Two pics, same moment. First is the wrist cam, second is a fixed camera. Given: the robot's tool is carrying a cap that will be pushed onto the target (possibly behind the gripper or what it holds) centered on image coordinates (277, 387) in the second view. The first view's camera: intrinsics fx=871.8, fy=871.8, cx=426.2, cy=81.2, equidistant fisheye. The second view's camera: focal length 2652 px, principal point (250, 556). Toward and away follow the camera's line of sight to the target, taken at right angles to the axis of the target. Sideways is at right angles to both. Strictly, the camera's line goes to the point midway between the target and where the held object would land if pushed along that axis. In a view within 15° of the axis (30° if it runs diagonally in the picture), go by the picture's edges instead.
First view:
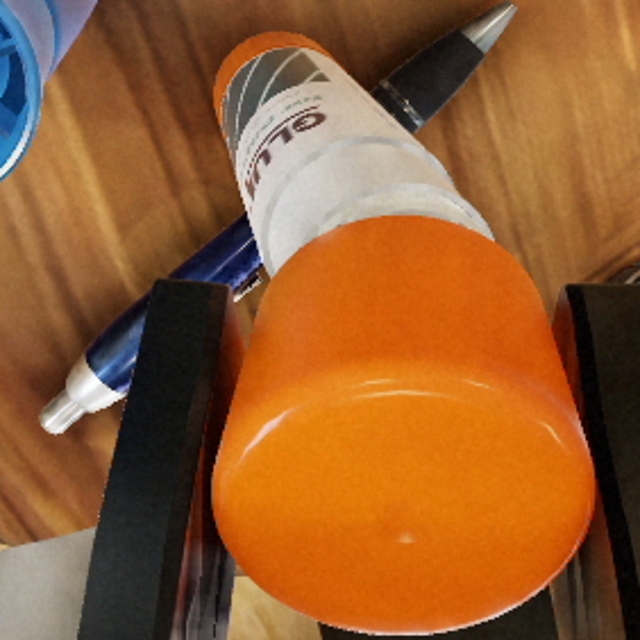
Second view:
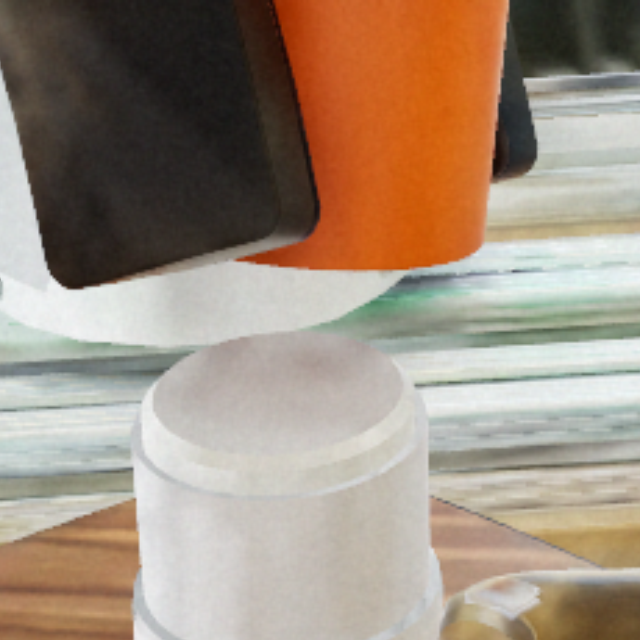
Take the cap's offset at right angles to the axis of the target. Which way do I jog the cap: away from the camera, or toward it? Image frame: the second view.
toward
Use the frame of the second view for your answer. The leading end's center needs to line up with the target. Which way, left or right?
left
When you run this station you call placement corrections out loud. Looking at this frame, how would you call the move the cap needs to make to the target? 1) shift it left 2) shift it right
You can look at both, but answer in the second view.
1
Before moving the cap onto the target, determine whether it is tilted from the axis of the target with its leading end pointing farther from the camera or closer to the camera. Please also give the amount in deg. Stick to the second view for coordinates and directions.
13 deg closer
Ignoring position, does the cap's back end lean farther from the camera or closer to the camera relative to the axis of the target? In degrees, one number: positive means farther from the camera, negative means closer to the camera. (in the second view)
+13
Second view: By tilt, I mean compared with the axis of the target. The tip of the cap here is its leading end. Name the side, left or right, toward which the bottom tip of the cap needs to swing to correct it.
right
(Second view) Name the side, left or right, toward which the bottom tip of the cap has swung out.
left
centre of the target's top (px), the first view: (403, 298)
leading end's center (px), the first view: (401, 345)
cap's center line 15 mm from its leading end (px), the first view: (408, 440)
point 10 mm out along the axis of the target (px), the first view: (432, 342)
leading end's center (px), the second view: (313, 232)
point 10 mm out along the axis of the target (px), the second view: (270, 278)
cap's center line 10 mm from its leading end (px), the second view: (322, 108)
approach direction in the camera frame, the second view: [0.06, 0.85, 0.53]
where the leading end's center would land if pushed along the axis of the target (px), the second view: (320, 371)
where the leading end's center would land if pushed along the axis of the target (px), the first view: (367, 287)
